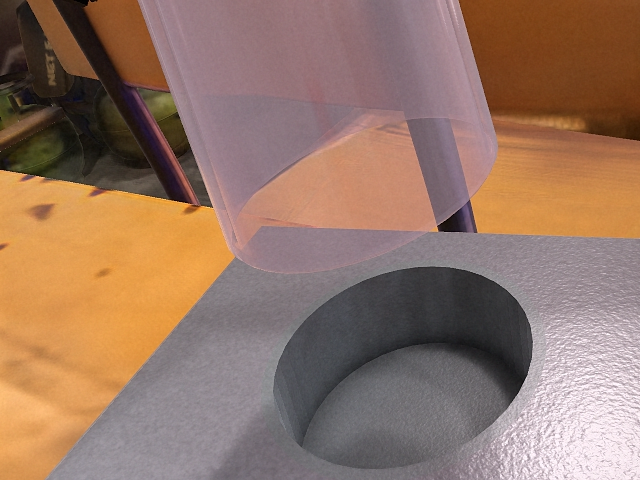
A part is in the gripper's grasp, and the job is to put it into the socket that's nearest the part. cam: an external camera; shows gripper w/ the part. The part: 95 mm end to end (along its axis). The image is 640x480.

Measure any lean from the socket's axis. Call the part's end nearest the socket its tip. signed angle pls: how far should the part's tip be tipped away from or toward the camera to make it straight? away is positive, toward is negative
+2°
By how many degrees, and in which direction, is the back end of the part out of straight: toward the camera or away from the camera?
2°, away from the camera
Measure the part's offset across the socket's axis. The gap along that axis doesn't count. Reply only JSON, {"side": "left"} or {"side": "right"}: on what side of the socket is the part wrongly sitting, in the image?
{"side": "left"}
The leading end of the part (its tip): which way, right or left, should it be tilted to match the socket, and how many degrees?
Left, 4°
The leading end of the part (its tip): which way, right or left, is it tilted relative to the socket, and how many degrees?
Right, 4°
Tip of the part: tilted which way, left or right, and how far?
4° to the right
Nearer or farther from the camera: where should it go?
nearer
